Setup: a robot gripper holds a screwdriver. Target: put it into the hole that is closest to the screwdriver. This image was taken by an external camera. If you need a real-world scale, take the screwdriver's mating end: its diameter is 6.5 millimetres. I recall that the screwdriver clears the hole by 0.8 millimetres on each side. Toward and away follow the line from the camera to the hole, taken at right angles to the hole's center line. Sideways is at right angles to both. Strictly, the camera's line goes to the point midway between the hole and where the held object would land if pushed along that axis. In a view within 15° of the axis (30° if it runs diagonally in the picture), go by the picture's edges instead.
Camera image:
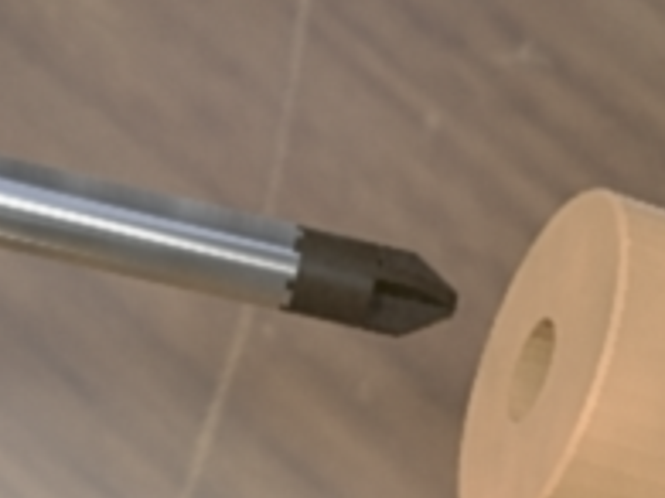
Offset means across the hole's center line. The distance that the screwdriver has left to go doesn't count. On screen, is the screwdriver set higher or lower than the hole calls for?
higher
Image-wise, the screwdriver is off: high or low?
High
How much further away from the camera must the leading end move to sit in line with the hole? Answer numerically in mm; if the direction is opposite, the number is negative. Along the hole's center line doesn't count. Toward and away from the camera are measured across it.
-6
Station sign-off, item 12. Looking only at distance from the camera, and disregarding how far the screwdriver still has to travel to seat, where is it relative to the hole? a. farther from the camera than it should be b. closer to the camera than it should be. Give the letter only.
a
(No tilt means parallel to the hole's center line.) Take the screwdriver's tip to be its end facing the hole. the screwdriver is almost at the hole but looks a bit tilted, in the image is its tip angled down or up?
its tip is angled up.
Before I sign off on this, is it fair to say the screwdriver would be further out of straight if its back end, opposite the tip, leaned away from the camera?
Yes
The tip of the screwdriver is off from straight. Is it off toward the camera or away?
toward
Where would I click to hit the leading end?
(454, 306)
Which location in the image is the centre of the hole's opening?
(530, 370)
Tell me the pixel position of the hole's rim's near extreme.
(547, 376)
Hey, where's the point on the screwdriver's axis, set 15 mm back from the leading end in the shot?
(272, 264)
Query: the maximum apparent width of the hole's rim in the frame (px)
109
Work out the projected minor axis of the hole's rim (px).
34
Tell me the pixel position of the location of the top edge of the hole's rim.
(548, 318)
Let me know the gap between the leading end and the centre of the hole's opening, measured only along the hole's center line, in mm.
6
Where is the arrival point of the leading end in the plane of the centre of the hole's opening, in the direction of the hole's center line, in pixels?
(522, 327)
